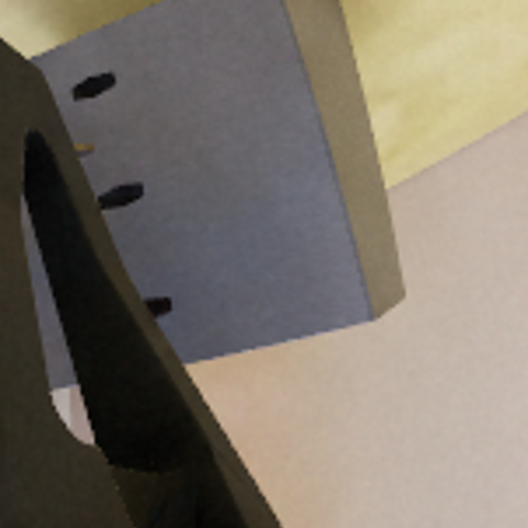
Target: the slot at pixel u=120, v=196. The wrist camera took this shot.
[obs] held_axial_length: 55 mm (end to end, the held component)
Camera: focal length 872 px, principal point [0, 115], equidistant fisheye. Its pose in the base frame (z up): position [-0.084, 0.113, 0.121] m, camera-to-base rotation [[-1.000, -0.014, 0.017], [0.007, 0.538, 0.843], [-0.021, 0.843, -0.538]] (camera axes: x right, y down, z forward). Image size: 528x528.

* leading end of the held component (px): [90, 150]
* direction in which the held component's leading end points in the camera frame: [0.57, 0.03, 0.82]
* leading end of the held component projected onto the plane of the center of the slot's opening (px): [109, 152]

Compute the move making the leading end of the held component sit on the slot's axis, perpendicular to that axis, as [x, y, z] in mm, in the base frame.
[-2.1, 2.6, 8.1]

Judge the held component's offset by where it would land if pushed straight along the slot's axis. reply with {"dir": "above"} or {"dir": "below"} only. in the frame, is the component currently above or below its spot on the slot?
{"dir": "above"}

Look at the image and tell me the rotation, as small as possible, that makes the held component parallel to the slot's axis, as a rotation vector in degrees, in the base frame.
[3, 2, 0]

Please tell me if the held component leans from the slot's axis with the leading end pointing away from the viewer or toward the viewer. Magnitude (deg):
Unclear from this view: probably between 13.0 degrees toward and 26.0 degrees away. A closer look or another angle would help.

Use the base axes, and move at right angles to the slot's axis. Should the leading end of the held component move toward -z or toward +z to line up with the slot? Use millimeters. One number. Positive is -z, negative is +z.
-8.1

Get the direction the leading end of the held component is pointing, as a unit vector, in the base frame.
[-0.56, 0.71, -0.43]

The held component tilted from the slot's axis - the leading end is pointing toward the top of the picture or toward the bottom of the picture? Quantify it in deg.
Hard to tell from this view: probably between 25.0 degrees up and 9.0 degrees down. I'd look again from closer, or from another side.

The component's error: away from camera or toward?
Away from the camera.

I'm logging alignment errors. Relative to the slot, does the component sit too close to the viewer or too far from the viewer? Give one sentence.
It sits too far from the viewer.
